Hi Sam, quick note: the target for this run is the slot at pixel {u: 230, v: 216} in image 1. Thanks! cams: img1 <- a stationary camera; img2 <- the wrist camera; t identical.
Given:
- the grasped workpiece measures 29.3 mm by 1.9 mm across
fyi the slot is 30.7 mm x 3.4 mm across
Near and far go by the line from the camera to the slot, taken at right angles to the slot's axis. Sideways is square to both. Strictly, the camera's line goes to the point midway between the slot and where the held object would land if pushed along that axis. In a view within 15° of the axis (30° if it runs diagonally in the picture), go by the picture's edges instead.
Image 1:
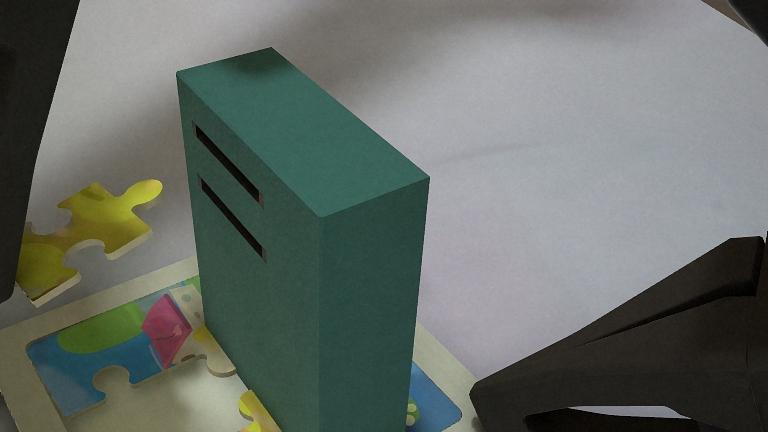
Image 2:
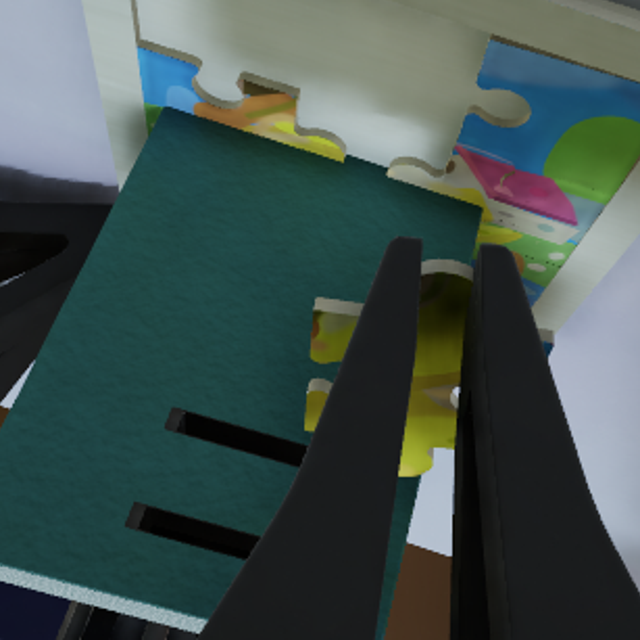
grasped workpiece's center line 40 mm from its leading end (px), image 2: [436, 318]
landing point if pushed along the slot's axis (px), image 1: [194, 174]
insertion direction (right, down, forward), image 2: [-0.23, 0.48, 0.84]
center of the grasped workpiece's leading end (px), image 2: [398, 470]
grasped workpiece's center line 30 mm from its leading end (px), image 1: [48, 251]
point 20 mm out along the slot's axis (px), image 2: [282, 410]
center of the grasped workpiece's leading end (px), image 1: [161, 184]
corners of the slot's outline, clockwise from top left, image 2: [184, 411], [368, 464], [362, 484], [176, 431]
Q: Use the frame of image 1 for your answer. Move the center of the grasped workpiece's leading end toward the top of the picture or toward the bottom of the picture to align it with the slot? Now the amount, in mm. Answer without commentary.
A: down, 12.2 mm
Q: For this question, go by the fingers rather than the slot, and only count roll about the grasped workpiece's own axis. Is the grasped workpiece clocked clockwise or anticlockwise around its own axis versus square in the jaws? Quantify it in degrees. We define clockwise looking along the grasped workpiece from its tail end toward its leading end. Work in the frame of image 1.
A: clockwise, 1°
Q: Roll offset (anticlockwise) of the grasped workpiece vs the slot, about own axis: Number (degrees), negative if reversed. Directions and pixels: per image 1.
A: 7
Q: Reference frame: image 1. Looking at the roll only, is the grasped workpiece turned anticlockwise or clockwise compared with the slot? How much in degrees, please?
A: anticlockwise, 7°
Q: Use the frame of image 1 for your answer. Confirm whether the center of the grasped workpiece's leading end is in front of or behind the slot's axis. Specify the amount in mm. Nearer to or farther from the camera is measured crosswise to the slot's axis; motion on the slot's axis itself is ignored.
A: behind, 14.9 mm
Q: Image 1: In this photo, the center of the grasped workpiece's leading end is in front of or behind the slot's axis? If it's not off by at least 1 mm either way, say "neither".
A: behind
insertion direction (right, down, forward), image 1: [0.82, -0.32, 0.48]
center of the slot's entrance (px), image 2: [273, 448]
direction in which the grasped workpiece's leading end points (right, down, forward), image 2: [-0.16, 0.66, 0.73]
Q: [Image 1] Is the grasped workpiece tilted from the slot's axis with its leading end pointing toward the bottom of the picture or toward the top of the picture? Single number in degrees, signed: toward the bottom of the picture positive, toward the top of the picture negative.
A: -13
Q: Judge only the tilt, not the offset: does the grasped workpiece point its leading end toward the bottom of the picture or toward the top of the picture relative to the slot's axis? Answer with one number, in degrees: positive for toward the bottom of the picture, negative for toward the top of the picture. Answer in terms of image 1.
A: -13
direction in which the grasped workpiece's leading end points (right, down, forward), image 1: [0.74, -0.52, 0.42]
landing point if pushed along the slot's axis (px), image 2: [388, 483]
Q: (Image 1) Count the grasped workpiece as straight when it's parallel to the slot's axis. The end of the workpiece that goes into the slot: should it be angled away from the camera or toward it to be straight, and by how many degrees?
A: Away from the camera, 2°
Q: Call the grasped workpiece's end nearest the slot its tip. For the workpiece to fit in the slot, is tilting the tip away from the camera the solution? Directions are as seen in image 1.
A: Yes
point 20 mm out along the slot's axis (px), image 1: [148, 245]
